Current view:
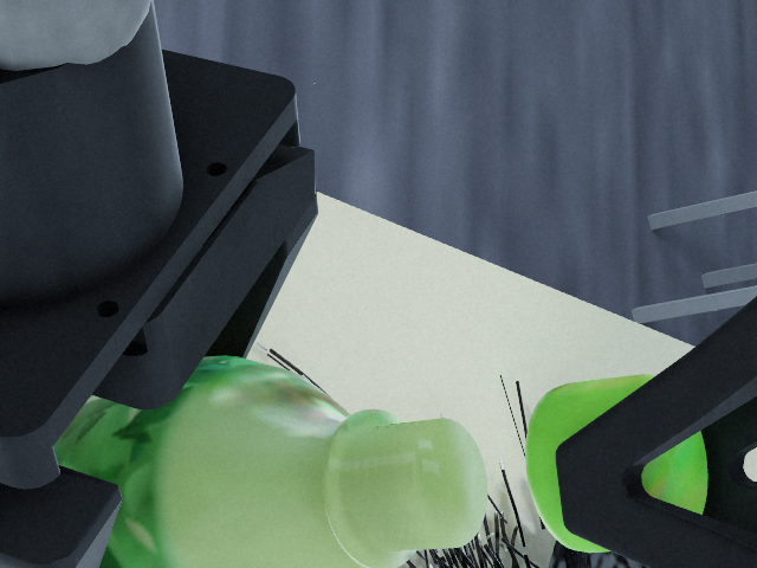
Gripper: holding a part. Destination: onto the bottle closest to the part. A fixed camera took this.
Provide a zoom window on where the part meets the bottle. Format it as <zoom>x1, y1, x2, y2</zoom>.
<zoom>350, 178, 740, 568</zoom>
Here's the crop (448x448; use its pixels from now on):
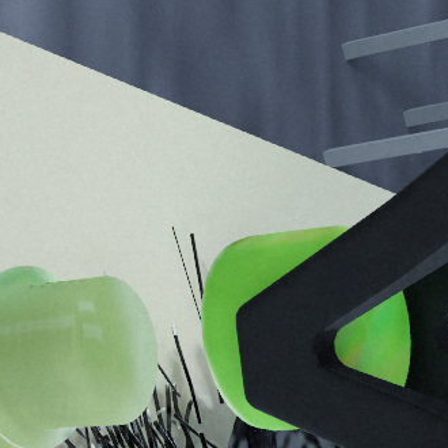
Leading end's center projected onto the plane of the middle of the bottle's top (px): [130, 346]
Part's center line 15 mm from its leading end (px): [340, 322]
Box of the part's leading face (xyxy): [200, 238, 310, 430]
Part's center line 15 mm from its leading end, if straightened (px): [341, 324]
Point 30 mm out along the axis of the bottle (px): [270, 333]
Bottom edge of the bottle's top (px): [123, 425]
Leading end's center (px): [257, 333]
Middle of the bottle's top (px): [114, 349]
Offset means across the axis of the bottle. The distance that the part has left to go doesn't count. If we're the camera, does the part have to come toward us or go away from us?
toward us
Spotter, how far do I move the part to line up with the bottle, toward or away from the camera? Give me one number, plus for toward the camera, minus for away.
+4.3 mm
